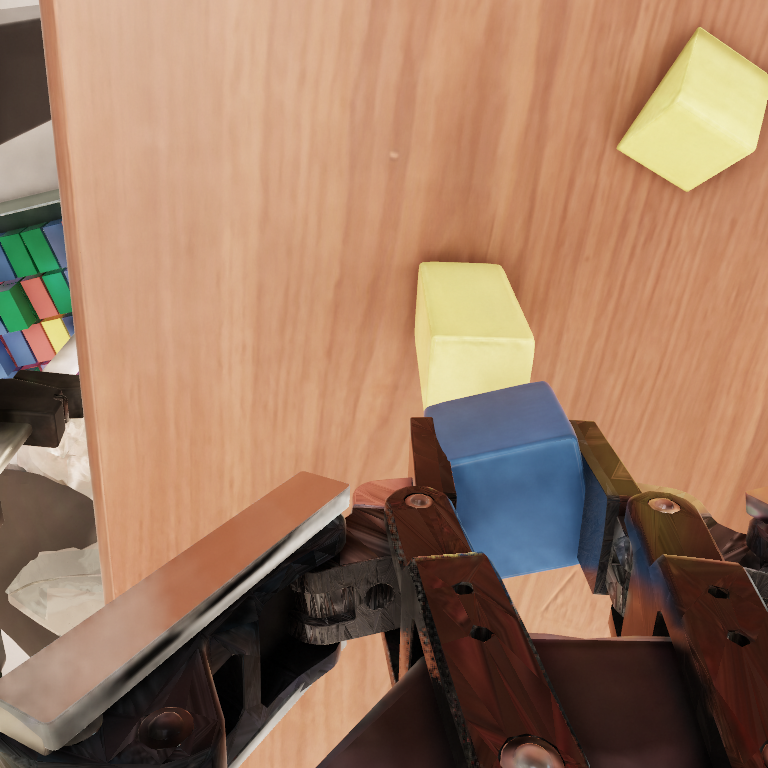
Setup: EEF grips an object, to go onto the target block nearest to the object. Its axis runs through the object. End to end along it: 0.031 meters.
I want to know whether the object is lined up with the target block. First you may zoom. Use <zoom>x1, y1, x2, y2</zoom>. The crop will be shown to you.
<zoom>290, 230, 640, 580</zoom>
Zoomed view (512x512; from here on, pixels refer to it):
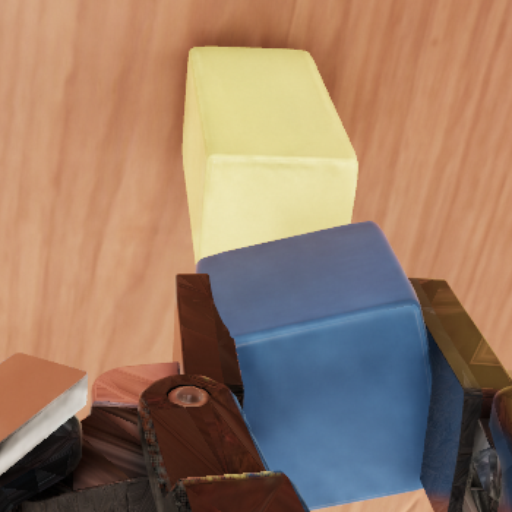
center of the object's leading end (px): (299, 317)
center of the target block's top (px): (276, 226)
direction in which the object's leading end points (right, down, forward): [0.01, -0.38, 0.93]
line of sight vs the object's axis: 28 degrees

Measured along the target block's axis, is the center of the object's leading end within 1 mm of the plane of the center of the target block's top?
no
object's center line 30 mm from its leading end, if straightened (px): (331, 439)
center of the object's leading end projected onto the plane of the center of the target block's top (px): (273, 216)

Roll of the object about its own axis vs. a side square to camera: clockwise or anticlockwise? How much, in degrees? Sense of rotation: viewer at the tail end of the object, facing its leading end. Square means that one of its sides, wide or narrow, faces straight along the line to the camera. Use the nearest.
clockwise, 4 degrees

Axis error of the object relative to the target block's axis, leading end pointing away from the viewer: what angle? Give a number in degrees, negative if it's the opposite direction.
+8

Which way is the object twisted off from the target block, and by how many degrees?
Counterclockwise, 16°

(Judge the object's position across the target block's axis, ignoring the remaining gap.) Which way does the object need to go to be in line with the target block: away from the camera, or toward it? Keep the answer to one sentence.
It needs to go away from the camera.

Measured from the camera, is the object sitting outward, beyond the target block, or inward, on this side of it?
Inward

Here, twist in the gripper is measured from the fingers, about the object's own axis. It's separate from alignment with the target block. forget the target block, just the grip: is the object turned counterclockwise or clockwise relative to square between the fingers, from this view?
counterclockwise

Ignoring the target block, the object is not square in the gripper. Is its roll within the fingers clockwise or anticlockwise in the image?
Anticlockwise
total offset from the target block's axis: 2.4 mm
